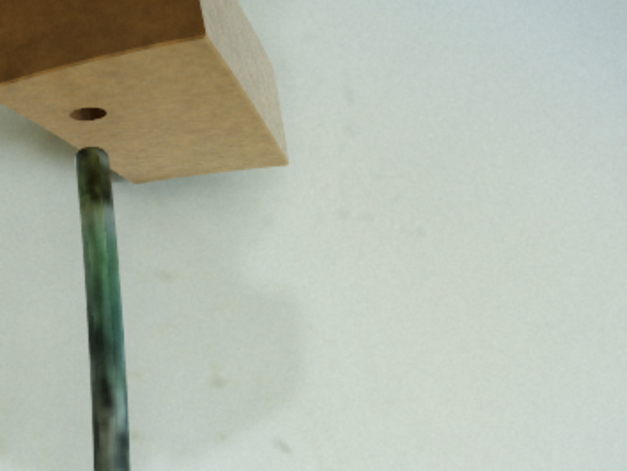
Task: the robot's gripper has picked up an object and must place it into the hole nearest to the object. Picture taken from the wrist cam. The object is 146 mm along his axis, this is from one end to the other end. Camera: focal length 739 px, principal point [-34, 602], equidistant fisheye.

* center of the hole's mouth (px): [88, 114]
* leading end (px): [91, 152]
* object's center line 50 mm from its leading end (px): [105, 339]
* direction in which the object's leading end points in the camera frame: [-0.02, -1.00, -0.06]
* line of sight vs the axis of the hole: 67.9 deg
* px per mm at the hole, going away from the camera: 1.4
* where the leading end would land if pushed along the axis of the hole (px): [86, 116]
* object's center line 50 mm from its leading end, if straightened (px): [110, 347]
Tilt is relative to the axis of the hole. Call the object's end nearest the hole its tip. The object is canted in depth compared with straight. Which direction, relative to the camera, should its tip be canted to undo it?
Toward the camera
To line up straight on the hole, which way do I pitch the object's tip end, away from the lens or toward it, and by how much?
Toward the lens, 11.8°
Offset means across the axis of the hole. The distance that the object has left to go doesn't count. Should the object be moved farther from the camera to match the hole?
No
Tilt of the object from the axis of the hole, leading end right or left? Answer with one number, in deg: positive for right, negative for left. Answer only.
1.2
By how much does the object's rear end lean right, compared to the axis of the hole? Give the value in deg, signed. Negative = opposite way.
-1.2
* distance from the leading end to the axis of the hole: 1.9 mm
